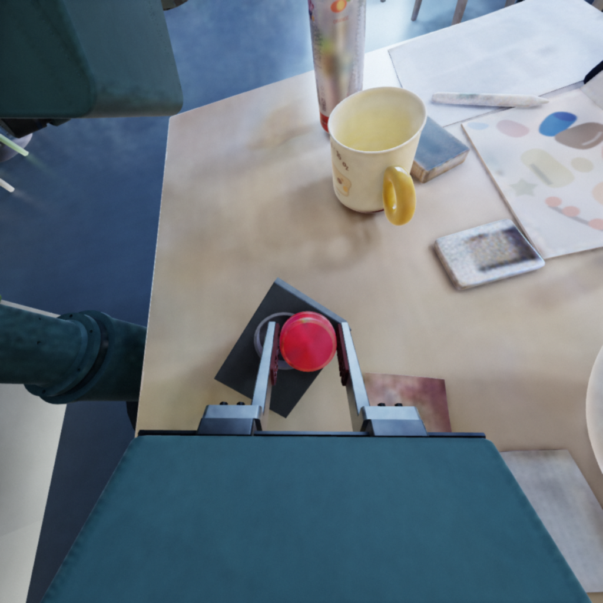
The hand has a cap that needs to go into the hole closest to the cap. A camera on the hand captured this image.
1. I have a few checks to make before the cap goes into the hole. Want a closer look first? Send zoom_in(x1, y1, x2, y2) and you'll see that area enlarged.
zoom_in(200, 260, 360, 420)
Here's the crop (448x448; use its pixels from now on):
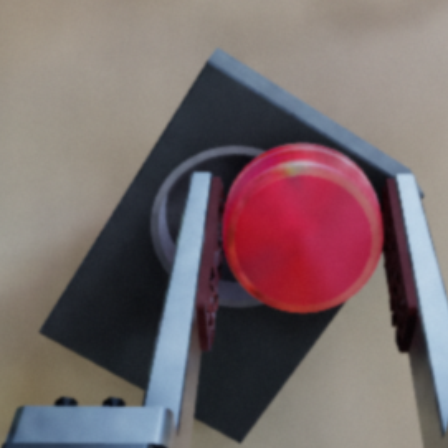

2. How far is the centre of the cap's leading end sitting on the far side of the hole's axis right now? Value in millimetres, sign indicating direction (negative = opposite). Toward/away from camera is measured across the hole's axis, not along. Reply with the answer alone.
-5.3

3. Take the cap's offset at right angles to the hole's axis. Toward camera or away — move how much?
5.3 mm away from the camera.

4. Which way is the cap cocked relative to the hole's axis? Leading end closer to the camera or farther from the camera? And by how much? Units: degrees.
Farther, 3°

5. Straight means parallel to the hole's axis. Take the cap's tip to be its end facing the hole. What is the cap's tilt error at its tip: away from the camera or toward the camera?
The tip is off by 3° away from the camera.

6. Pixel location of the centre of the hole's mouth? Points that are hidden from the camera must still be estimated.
(237, 229)

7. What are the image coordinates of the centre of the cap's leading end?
(301, 217)

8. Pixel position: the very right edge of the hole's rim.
(315, 235)

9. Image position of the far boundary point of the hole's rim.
(232, 300)

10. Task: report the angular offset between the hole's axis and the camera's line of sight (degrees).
24°

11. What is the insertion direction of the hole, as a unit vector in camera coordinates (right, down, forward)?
[0.01, -0.24, 0.97]

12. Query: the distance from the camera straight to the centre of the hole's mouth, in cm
18.3 cm

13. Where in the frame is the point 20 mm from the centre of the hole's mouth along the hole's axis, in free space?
(230, 262)

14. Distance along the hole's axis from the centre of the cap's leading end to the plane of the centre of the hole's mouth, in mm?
1.0 mm

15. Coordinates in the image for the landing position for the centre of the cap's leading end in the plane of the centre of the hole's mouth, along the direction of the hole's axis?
(301, 215)
